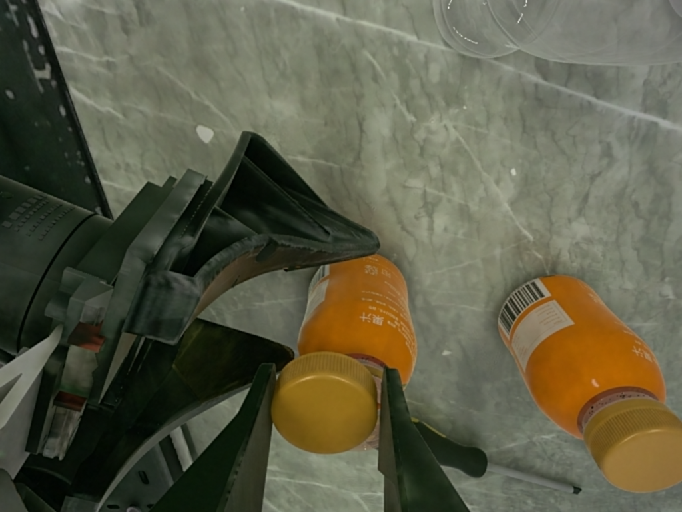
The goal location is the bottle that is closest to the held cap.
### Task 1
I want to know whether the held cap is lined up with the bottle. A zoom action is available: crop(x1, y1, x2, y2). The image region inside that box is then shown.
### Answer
crop(190, 260, 420, 490)
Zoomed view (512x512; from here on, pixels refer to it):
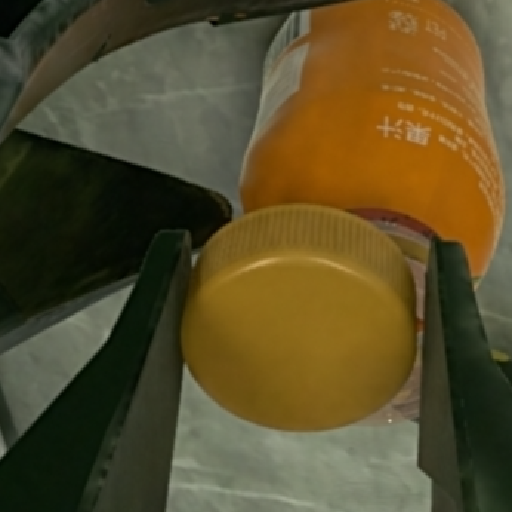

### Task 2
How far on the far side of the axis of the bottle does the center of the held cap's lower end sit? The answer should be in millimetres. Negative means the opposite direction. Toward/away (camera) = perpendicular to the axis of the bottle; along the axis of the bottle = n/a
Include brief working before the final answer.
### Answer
Leading end at [303, 296], bottle at [368, 365]
Gap along the axis ≈ 6.2 mm
Pushed straight on, it lands at [305, 271]
Its miss has a component of 88.9 px nearer to the camera
Scale that way ≈ 4.0 px/mm
Offset = 88.9 / 4.0 = 22.2 mm
Answer: -22.2

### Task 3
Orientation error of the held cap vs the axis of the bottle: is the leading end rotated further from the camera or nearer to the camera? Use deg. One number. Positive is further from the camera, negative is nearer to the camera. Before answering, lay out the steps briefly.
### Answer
Leading end at [303, 296]
10 mm back along its center line: [299, 338]
If it were straight, that would be at [298, 338]
The difference has a component of 0.8 px nearer to the camera
At about 4.44 px/mm, that's 0.8 / 4.44 = 0.2 mm
Its tail end leans asin(0.2 / 10) = 1° that way, so its leading end points further from the camera
Answer: +1
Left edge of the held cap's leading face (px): [190, 289]
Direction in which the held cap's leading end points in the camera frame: [0.03, -0.41, 0.91]
